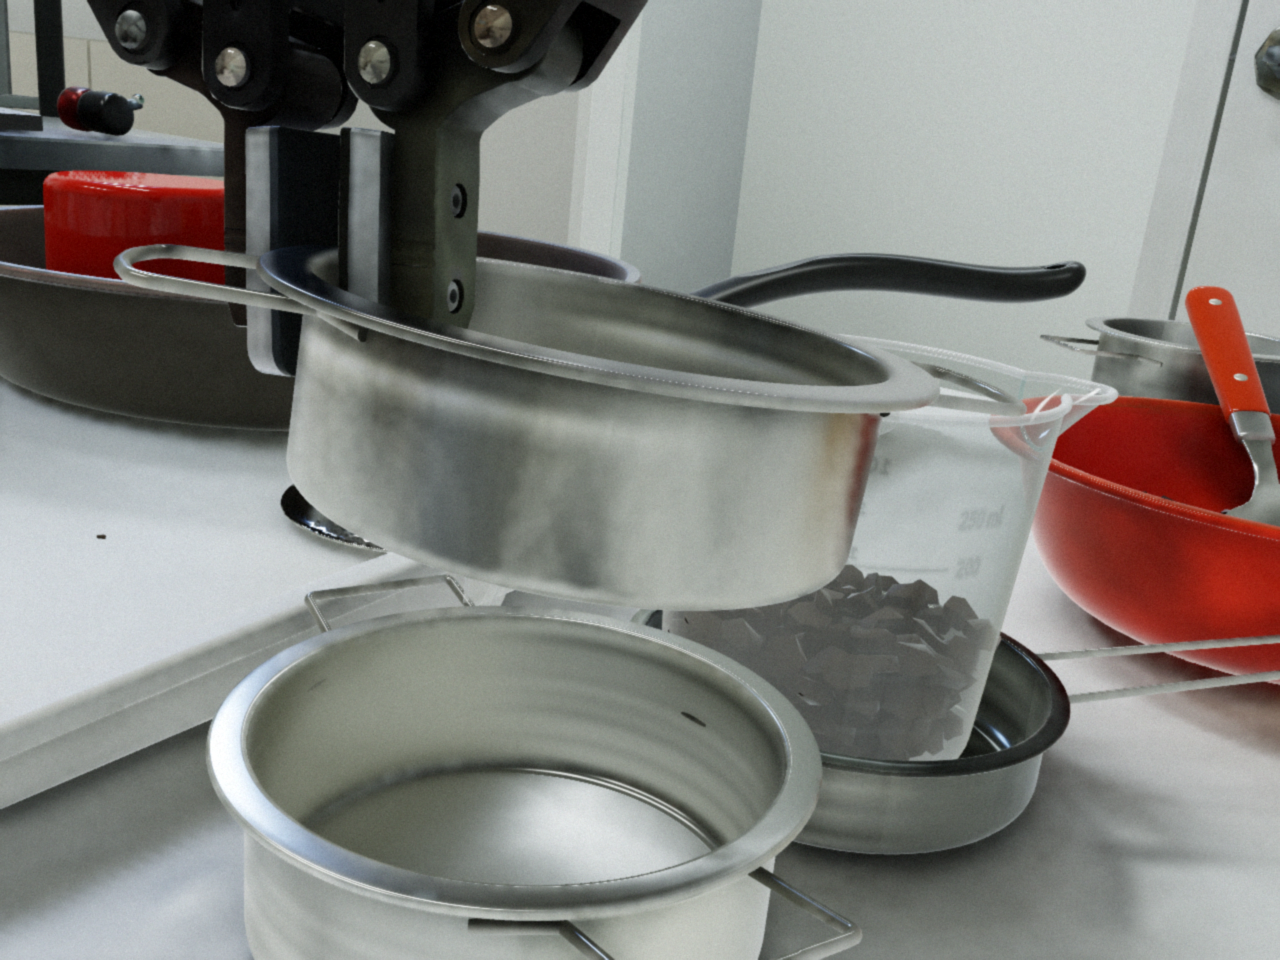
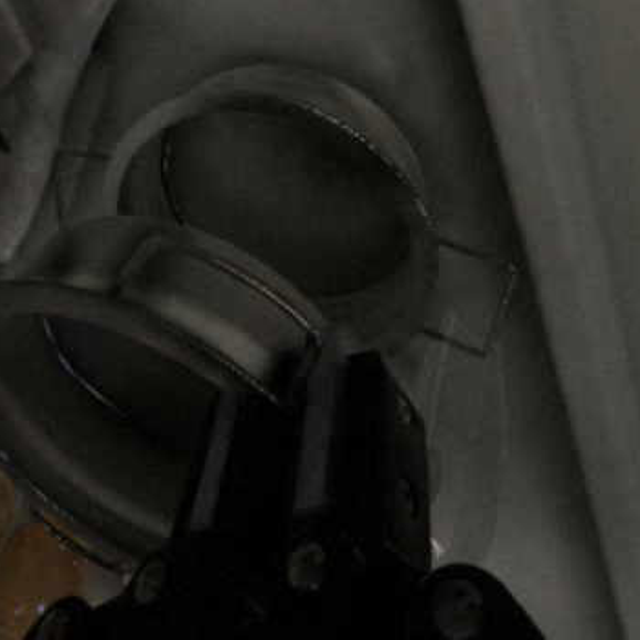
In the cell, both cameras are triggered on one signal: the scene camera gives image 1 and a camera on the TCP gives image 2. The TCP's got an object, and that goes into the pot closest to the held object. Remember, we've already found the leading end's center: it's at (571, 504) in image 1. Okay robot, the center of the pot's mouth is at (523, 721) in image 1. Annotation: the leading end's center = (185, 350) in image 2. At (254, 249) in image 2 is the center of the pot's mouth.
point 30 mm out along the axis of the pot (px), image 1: (536, 550)
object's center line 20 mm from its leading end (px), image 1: (594, 378)
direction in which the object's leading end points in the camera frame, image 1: [-0.19, 0.95, 0.26]
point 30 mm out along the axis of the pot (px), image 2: (218, 323)
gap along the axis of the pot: 38.9 mm
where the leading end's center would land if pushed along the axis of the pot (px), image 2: (237, 252)
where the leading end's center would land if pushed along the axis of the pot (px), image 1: (552, 731)

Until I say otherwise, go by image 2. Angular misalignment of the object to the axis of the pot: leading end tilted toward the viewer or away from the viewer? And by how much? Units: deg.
6° toward

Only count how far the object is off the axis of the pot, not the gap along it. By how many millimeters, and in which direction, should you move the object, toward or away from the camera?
4.0 mm toward the camera

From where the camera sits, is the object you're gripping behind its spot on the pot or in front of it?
Behind

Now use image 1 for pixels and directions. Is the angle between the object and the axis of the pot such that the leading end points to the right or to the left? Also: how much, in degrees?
5° left
